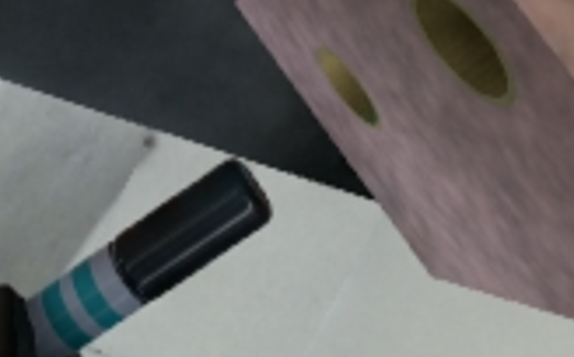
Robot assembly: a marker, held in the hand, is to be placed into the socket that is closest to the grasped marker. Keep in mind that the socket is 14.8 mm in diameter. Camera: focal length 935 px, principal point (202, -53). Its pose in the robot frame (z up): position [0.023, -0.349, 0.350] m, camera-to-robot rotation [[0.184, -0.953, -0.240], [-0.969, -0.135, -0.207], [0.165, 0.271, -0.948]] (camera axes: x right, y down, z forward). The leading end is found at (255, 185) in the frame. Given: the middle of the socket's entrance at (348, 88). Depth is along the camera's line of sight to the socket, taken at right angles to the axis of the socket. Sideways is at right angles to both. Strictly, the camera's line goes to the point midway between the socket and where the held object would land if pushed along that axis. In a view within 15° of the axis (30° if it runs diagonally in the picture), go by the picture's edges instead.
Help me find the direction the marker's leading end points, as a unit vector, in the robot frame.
[0.71, -0.70, 0.03]

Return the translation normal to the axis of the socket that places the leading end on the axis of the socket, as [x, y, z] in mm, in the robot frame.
[3.8, 2.9, 0.7]

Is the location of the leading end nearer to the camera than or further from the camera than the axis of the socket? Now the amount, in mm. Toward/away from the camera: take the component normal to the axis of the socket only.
Hard to tell from this view: probably between 5 mm nearer and 6 mm further. A closer look or another angle would help.

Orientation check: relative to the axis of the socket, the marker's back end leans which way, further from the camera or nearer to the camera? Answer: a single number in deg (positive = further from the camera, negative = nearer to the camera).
16

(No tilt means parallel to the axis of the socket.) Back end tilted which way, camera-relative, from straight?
Away from the camera.

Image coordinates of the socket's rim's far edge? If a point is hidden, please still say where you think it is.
(340, 95)

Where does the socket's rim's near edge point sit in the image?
(357, 81)

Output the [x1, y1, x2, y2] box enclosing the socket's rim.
[320, 52, 377, 125]

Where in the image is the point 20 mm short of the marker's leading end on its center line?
(158, 252)

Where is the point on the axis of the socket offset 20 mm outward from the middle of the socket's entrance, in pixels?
(254, 158)

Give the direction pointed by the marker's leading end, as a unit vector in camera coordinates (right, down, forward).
[0.82, -0.58, -0.06]

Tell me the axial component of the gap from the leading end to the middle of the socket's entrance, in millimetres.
22

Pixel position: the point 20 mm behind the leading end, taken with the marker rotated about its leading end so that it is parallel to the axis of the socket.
(157, 259)

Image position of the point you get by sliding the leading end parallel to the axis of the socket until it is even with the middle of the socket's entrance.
(357, 108)
